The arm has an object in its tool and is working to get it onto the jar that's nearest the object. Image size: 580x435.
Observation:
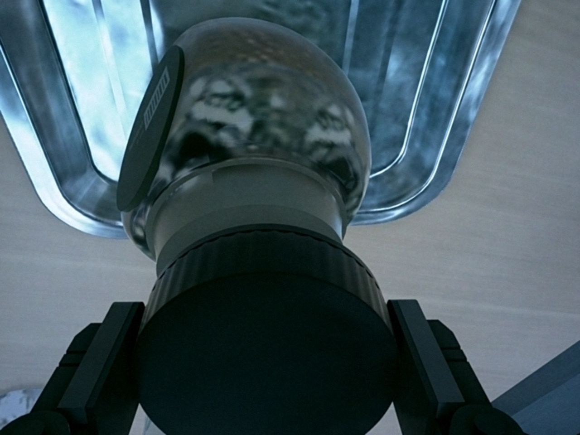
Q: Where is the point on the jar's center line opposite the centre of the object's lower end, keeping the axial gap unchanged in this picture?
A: [257, 326]
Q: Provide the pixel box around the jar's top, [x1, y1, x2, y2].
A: [155, 204, 344, 321]
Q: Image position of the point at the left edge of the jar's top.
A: [156, 280]
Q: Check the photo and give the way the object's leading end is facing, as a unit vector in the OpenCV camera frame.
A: [-0.03, -0.48, 0.88]
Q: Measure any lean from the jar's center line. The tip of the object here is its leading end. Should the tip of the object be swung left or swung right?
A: It should be swung left.
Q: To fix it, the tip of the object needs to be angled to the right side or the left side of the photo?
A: It needs to be angled to the left side.
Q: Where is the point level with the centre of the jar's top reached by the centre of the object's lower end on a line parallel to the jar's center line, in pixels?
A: [261, 269]
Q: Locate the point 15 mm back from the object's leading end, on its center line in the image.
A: [266, 367]
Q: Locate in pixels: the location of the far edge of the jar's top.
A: [258, 320]
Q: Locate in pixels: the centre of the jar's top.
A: [252, 270]
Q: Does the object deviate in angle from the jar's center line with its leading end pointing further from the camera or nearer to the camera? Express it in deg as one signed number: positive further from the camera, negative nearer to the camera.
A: 19
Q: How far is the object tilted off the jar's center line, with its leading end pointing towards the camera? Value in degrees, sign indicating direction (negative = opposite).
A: -19
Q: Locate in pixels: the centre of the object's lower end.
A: [267, 325]
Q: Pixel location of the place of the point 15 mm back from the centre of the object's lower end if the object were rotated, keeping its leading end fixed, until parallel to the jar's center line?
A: [273, 378]
